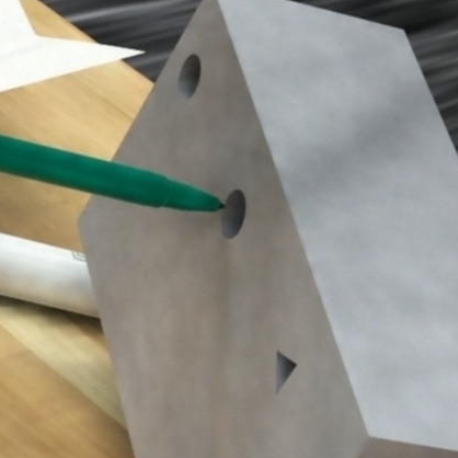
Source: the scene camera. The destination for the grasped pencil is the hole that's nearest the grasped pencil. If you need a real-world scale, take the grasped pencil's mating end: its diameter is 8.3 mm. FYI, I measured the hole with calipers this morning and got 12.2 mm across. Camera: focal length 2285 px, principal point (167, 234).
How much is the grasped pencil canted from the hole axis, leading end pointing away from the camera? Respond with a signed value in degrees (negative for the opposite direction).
14

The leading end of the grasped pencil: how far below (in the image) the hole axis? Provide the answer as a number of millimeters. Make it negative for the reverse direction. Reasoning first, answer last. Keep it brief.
Leading end at (225, 207), hole at (233, 214)
Gap along the axis ≈ 0.2 mm
Pushed straight in, it lands at (225, 207)
Its miss has a component of 5.4 px toward the top of the picture
Scale that way ≈ 4.12 px/mm
Offset = 5.4 / 4.12 = 1.3 mm
Answer: -1.3

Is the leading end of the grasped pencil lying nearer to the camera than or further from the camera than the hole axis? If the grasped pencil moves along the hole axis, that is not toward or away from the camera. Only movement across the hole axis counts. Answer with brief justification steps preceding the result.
Leading end at (225, 207), hole at (233, 214)
Gap along the axis ≈ 0.2 mm
Pushed straight in, it lands at (225, 207)
Its miss has a component of 8.9 px further from the camera
Scale that way ≈ 1.87 px/mm
Offset = 8.9 / 1.87 = 4.8 mm
Answer: Further
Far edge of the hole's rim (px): (222, 212)
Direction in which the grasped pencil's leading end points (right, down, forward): [0.75, 0.17, 0.64]
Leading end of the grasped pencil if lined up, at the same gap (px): (232, 214)
